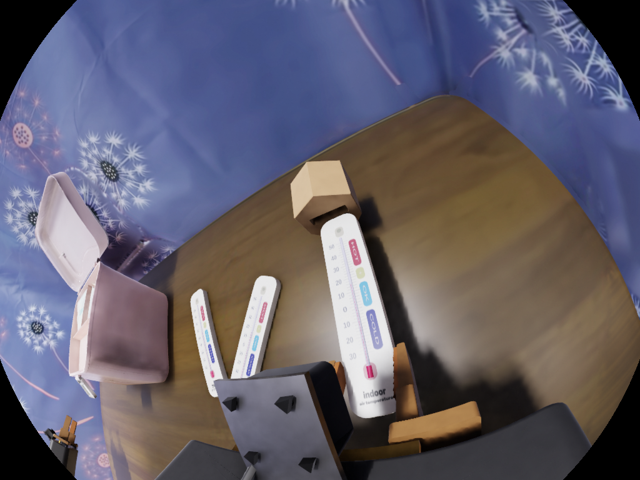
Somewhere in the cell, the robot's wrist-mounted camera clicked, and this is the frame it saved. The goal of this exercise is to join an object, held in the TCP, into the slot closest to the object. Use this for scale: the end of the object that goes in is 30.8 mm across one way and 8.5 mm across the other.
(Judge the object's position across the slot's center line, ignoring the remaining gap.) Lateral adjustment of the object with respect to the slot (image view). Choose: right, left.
Left

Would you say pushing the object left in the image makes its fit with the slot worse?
No

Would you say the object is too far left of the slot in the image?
No

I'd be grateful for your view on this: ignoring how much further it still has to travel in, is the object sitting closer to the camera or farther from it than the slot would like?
farther

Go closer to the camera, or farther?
Closer.

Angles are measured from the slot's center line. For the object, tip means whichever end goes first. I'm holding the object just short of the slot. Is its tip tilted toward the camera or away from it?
Away from the camera.
